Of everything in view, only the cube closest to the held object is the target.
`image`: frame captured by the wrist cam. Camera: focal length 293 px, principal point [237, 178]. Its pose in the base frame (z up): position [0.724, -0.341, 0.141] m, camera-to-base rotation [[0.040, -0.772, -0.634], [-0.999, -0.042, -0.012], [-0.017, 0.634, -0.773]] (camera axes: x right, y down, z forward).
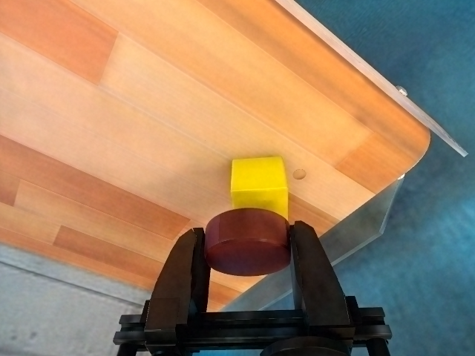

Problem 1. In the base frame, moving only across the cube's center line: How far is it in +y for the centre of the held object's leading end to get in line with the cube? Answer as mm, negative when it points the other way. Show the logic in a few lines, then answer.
Move right ≈ 6.8 mm, along [0.10, -0.99, 0.00]
Move away from the camera ≈ 2.1 mm, along [-0.99, -0.10, 0.00]
y: 6.8 × -0.99 + 2.1 × -0.1 = -6.9 mm
Answer: -6.9
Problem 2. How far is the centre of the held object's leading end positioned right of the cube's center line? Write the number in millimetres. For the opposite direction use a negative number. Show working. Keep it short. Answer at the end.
Leading end at [248, 229], cube at [260, 210]
Gap along the axis ≈ 14.9 mm
Pushed straight on, it lands at [247, 207]
Its miss has a component of 12.7 px left
Scale that way ≈ 1.86 px/mm
Offset = 12.7 / 1.86 = 6.8 mm
Answer: -6.8
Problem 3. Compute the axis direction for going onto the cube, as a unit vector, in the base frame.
[0.00, 0.00, -1.00]
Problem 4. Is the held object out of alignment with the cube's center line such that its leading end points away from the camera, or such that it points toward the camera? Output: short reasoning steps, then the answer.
If it were straight, the held object would be seen about 49° from end-on
It's seen about 61° from end-on
Its tail end leans 61 - 49 = 12° away from the camera, so its leading end points toward the camera
Answer: toward
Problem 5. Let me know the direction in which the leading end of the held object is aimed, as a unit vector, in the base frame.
[0.20, 0.02, -0.98]
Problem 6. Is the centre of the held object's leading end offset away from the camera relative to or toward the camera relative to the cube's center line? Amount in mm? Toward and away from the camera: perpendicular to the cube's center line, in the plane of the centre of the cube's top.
toward, 2.1 mm
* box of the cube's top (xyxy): [230, 188, 288, 229]
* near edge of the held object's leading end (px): [246, 205]
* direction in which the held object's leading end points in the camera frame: [0.00, -0.78, 0.63]
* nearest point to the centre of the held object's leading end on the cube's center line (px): [261, 231]
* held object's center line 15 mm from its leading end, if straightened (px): [248, 254]
